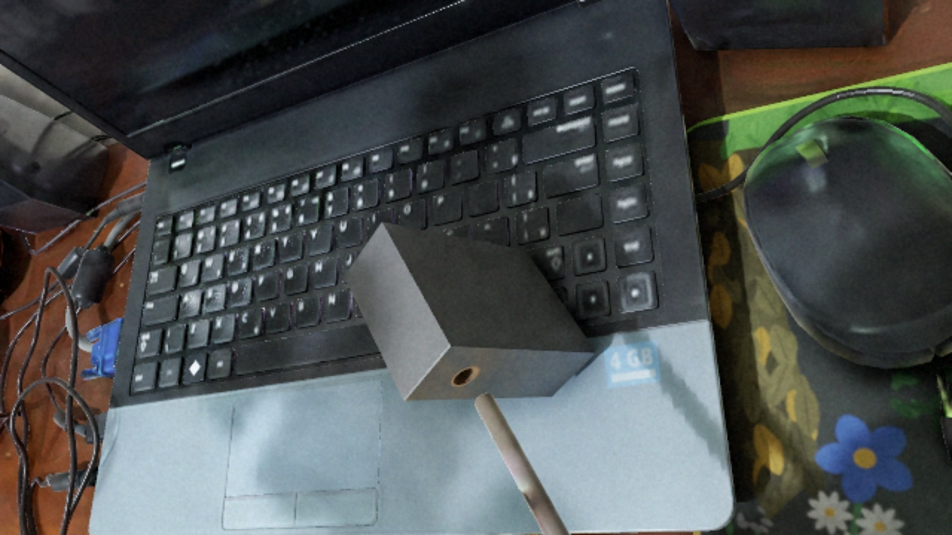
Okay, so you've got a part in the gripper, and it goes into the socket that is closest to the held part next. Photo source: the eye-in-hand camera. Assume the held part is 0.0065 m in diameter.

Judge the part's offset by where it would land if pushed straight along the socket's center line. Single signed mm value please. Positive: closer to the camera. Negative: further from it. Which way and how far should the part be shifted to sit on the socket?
-4
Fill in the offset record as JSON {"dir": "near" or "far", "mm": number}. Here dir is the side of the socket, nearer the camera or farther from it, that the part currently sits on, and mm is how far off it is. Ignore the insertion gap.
{"dir": "near", "mm": 4}
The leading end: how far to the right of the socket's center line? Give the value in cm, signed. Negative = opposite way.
+0.1
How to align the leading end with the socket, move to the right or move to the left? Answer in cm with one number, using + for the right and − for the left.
-0.1
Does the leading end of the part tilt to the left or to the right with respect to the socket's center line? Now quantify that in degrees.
right, 0.5°
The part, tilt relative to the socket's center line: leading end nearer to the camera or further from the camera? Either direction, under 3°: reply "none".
none
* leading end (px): [482, 397]
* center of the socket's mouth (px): [465, 376]
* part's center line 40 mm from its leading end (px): [543, 510]
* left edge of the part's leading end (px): [473, 402]
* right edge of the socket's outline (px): [477, 369]
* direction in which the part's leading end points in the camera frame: [-0.43, -0.70, 0.56]
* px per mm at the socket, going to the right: 3.0
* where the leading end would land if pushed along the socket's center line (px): [466, 369]
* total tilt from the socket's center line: 0.9°
